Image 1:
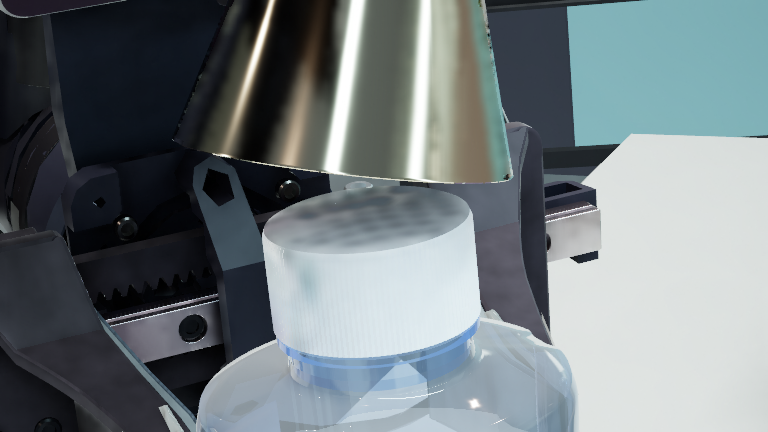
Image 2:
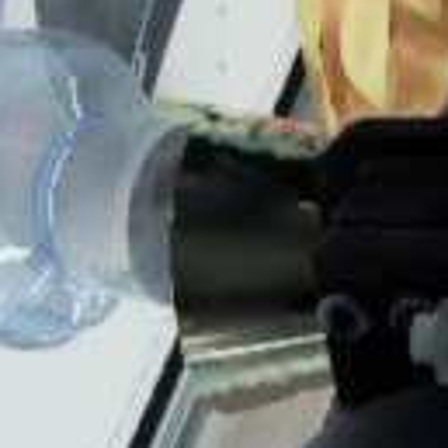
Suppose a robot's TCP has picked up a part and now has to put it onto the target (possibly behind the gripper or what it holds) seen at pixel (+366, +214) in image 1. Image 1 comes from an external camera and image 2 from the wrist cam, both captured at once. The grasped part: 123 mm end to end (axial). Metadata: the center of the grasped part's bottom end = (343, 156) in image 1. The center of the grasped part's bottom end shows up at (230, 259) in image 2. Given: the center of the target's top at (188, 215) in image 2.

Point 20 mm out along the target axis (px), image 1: (354, 92)
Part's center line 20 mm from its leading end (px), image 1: (357, 26)
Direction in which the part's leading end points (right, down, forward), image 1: [-0.11, 0.98, 0.13]
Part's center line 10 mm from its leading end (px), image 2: (287, 258)
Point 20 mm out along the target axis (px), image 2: (286, 232)
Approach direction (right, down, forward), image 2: [-0.84, -0.04, 0.54]
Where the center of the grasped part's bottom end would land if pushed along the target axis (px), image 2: (175, 249)
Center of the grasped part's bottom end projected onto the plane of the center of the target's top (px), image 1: (350, 227)
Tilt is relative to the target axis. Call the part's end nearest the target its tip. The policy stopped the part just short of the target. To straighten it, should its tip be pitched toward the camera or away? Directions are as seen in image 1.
Its tip should be pitched away from the camera.
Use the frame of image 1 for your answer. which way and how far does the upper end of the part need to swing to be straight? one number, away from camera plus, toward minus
-10.5°
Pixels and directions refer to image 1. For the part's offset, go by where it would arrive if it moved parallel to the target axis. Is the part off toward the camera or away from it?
toward
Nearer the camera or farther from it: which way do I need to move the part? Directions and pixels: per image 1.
Farther from it.
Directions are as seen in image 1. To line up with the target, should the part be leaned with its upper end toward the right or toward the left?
Its upper end should be leaned toward the left.
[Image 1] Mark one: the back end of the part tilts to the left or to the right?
right
